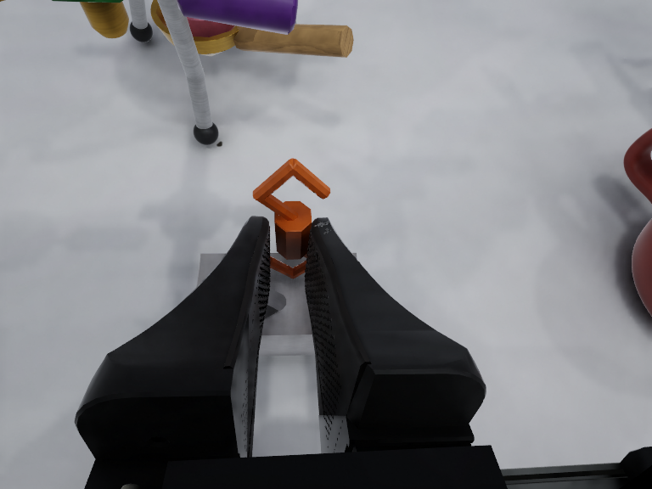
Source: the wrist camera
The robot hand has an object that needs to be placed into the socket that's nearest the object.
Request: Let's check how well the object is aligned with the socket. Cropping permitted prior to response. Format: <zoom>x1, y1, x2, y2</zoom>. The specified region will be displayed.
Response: <zoom>170, 130, 410, 370</zoom>
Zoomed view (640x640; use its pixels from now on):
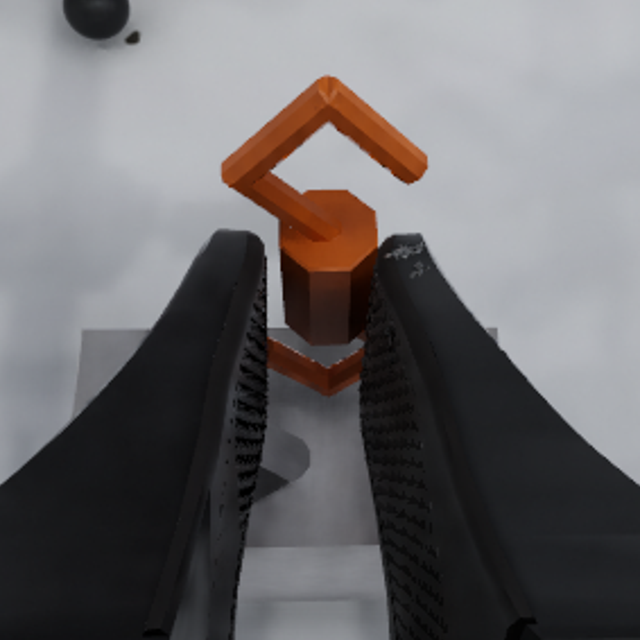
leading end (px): (328, 387)
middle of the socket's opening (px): (216, 459)
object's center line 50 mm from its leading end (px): (328, 182)
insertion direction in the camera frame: [-0.07, 0.45, 0.89]
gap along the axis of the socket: 0.24 cm
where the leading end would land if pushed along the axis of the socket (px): (328, 393)
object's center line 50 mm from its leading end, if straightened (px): (327, 206)
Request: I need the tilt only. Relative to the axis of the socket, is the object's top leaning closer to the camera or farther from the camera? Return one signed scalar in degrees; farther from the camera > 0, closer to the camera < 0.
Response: 3
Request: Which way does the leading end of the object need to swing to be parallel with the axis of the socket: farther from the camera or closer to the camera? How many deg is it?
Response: farther, 3°
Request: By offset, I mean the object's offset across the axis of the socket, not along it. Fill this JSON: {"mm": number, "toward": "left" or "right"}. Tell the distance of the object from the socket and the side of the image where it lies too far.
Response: {"mm": 17.2, "toward": "right"}
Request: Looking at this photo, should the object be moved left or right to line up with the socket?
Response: It should be moved left.
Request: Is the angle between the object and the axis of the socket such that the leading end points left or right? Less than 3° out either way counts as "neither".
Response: neither
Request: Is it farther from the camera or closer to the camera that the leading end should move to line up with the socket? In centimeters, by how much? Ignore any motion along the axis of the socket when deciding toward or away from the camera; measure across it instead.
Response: closer, 0.73 cm
